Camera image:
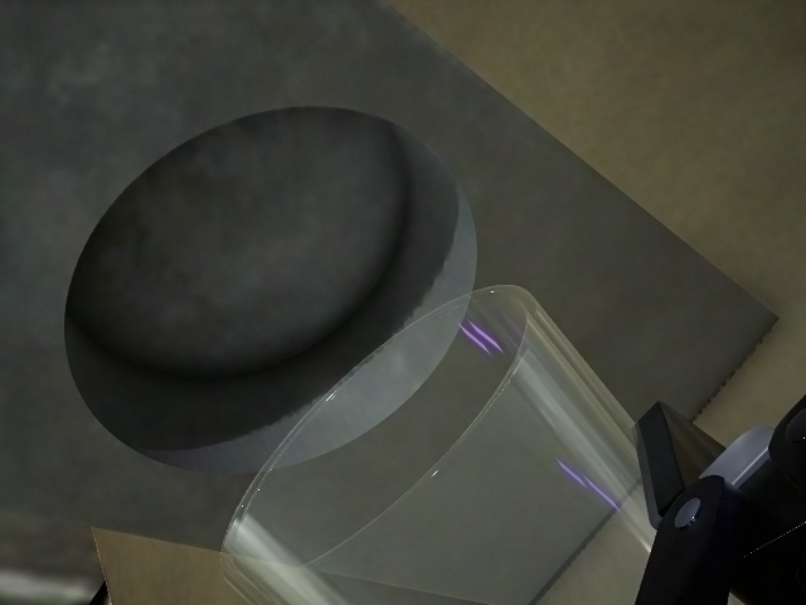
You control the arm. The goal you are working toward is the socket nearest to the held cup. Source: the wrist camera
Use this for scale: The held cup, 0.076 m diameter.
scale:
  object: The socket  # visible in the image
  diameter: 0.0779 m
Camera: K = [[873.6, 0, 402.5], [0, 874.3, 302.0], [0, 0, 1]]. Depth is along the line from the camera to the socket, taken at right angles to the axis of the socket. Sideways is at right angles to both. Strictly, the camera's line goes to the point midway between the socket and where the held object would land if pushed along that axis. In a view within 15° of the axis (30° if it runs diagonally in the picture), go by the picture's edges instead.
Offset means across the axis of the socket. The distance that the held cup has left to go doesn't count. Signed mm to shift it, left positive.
2.6 mm
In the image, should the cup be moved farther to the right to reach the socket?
No
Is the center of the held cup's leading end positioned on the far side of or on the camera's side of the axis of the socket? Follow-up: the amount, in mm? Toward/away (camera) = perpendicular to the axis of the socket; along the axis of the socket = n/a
25.0 mm to the far side
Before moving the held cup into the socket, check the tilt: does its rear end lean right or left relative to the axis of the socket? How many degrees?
10° right
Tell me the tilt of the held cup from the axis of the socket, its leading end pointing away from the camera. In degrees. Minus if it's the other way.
-23
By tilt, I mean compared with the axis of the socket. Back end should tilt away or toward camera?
toward
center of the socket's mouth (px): (290, 310)
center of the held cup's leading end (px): (389, 440)
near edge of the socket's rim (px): (183, 143)
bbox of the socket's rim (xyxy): [64, 106, 477, 473]
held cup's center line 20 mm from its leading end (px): (462, 518)
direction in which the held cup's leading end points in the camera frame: [-0.66, -0.64, 0.40]
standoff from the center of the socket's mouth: 17.4 mm
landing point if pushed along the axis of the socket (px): (353, 384)
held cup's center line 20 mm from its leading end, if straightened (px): (437, 515)
